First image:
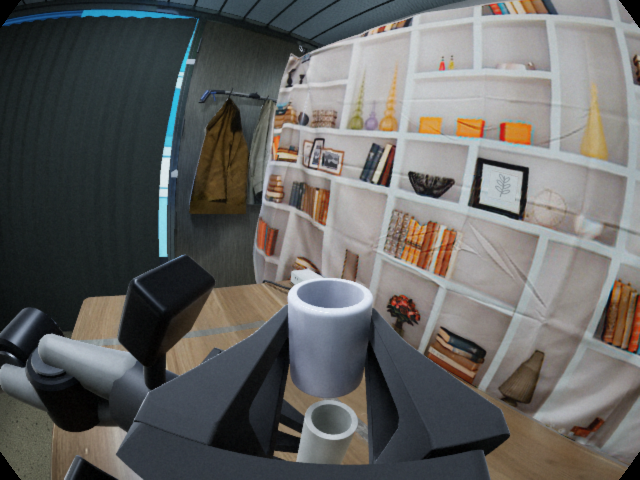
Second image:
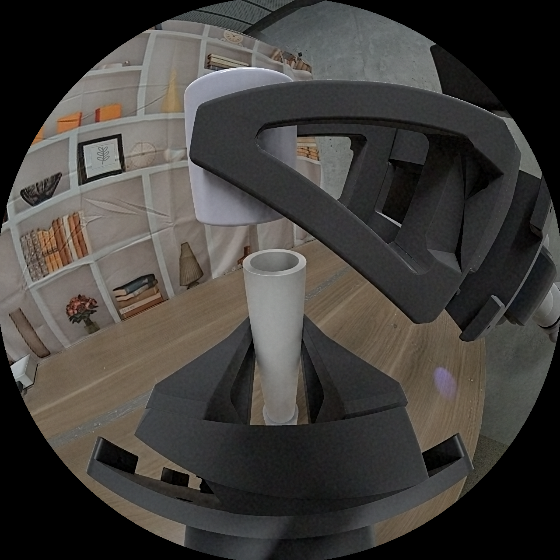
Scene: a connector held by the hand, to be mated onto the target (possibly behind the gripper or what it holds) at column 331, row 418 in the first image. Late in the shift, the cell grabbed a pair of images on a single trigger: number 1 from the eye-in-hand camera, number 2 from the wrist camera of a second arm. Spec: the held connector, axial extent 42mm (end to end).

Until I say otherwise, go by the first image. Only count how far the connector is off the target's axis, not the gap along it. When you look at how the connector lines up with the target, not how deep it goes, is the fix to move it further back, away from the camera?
No
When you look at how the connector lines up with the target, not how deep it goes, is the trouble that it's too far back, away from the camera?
Yes
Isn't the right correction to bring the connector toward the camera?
Yes
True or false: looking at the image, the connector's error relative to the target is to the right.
False
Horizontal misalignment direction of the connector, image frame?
left
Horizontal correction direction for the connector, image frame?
right
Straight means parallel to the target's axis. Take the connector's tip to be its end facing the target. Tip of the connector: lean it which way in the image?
Left
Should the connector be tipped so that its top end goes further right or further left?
right
